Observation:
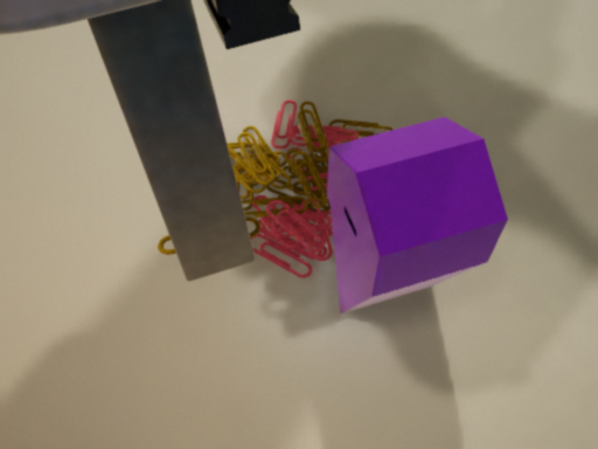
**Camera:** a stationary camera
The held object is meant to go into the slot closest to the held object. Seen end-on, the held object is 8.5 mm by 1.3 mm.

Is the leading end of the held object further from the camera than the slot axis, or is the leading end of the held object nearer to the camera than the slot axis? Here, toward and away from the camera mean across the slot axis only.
Further
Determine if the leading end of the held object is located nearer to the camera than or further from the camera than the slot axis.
Further
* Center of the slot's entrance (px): (350, 221)
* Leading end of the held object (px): (260, 223)
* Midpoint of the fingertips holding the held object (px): (212, 240)
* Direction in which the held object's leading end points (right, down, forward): [0.95, -0.24, 0.18]
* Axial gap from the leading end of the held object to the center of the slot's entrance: 25.0 mm
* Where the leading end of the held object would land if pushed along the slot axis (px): (342, 201)
